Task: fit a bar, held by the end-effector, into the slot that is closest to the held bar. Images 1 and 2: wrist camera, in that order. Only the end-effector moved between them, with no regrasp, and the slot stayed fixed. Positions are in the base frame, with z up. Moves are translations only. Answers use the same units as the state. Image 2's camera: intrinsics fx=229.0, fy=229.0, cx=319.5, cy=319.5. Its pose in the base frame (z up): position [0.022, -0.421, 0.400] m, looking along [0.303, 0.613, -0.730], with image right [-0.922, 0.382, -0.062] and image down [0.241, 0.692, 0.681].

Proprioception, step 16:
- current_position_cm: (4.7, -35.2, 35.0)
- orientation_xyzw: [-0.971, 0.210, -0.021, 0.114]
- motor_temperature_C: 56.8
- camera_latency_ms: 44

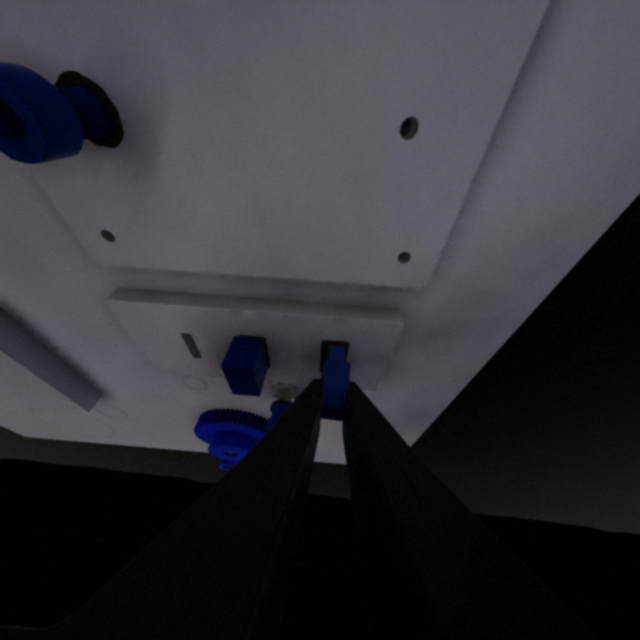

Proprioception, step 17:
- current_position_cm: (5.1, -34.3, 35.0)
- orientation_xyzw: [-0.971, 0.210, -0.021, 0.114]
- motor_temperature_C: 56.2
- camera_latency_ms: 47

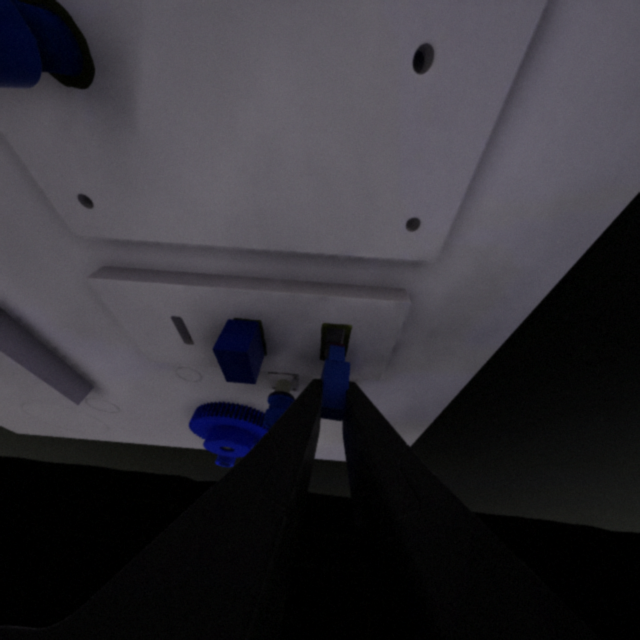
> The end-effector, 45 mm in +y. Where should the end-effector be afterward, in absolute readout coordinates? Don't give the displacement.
(5.1, -29.8, 35.0)
